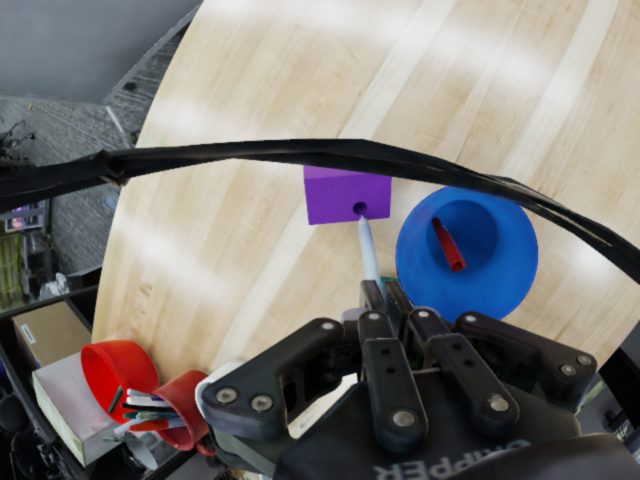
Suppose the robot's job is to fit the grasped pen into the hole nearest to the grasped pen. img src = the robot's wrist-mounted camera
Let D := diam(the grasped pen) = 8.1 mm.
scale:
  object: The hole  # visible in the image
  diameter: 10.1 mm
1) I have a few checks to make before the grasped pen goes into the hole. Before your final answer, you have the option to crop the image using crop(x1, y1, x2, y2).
crop(320, 160, 420, 260)
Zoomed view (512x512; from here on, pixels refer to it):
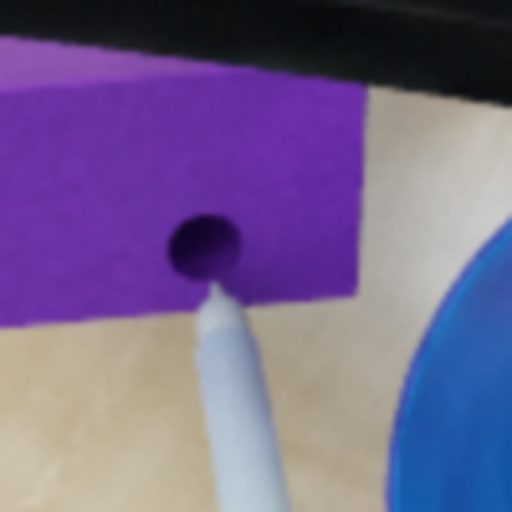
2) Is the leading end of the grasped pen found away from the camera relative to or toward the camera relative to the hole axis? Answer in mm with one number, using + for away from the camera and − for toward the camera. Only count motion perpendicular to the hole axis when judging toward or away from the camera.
4.9
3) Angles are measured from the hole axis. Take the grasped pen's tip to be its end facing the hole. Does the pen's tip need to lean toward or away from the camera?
It needs to lean away from the camera.
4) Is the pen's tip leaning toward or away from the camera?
It's leaning toward the camera.
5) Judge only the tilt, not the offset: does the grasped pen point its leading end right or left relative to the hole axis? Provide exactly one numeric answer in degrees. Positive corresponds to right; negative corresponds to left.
4
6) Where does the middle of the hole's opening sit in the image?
(204, 248)
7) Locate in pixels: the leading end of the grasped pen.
(215, 282)
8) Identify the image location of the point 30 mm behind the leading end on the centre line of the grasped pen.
(243, 437)
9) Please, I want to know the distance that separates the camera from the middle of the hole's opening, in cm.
22.0 cm
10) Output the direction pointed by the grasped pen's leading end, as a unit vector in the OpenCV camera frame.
[-0.01, -0.67, 0.74]
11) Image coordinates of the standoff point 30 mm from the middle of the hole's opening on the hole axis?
(245, 380)
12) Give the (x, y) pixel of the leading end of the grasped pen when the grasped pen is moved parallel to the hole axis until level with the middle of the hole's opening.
(213, 278)
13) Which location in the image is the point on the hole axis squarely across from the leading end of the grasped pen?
(206, 252)
